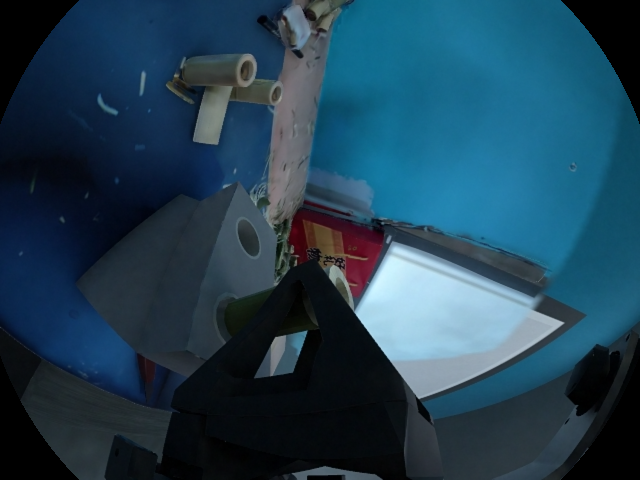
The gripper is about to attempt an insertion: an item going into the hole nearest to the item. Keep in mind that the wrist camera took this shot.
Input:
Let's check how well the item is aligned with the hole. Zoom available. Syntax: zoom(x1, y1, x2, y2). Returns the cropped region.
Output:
zoom(160, 220, 380, 440)
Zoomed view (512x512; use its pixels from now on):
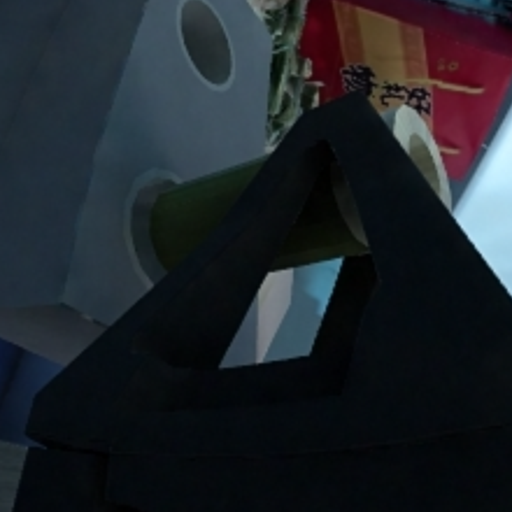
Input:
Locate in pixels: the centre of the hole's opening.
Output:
(172, 237)
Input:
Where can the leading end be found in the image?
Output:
(187, 235)
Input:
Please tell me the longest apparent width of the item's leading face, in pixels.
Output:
102
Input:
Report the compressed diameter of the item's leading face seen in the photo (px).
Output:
69
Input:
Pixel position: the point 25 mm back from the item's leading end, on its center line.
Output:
(265, 215)
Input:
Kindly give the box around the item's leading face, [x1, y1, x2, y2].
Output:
[149, 186, 222, 285]
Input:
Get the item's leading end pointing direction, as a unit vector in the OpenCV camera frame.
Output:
[-0.87, 0.36, 0.32]
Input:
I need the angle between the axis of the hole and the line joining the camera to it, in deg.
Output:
52.6
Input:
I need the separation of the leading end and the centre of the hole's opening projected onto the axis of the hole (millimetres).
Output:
4.9
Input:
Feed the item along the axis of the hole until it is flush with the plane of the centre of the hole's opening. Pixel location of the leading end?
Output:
(173, 238)
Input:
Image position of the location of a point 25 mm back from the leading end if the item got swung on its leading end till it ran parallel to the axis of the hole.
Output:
(273, 216)
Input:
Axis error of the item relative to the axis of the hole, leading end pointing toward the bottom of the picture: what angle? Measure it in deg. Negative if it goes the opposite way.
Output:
1.1
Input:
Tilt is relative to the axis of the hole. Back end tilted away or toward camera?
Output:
toward
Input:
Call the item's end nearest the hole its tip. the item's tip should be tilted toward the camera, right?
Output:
yes
